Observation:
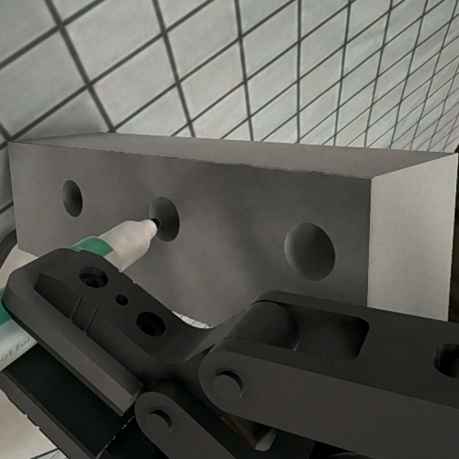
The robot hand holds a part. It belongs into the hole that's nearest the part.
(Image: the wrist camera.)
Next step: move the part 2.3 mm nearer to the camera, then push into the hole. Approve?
No. Tilt the part's tail end 11° toward the top of the picture and 17° further from the camera, pivoting on its leading end. Then make that move, and push it straight in.
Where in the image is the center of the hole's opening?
(164, 219)
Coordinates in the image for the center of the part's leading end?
(159, 221)
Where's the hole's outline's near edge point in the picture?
(178, 215)
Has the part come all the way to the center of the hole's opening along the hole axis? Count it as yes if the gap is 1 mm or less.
Yes
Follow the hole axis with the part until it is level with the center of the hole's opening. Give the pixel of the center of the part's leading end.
(160, 221)
